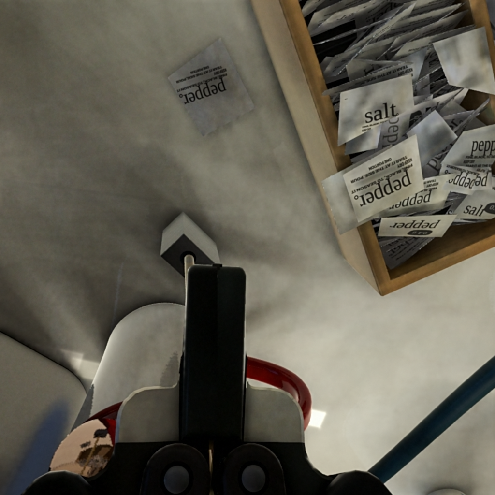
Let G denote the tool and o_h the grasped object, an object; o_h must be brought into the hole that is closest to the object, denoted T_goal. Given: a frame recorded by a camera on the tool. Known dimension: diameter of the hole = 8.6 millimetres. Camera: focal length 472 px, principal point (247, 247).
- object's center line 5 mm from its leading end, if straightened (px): (189, 261)
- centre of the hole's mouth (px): (187, 258)
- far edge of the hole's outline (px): (188, 266)
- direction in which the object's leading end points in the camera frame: [-0.14, -0.33, 0.94]
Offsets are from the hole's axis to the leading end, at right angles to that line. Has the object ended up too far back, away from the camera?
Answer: No
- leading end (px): (189, 258)
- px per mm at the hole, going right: 1.9
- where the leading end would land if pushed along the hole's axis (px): (188, 255)
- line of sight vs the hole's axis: 20°
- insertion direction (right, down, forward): [-0.14, -0.32, 0.94]
